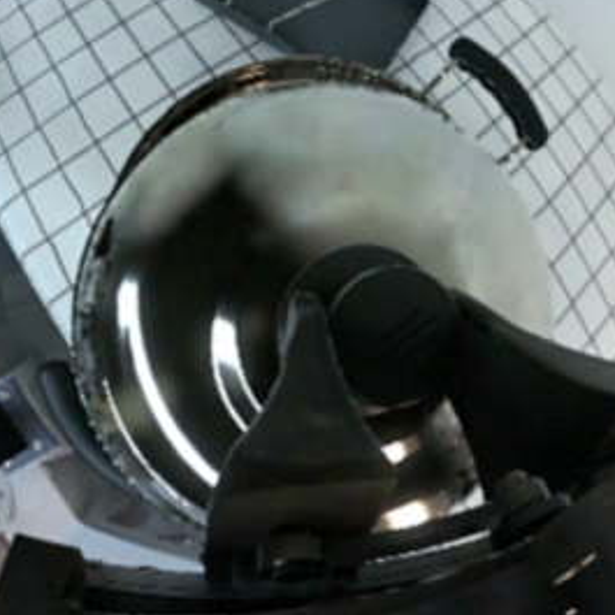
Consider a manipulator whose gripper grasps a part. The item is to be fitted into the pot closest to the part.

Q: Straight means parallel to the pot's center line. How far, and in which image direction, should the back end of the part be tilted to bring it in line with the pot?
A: 2° to the left
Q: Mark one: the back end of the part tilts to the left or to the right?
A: right
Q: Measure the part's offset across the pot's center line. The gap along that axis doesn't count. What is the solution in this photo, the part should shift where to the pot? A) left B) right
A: B
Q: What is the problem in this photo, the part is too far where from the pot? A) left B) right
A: A
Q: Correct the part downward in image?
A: No
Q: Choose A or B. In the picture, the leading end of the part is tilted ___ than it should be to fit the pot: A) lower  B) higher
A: A
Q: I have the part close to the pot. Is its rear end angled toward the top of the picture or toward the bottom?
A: Top
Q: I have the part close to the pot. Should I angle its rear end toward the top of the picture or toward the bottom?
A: Bottom
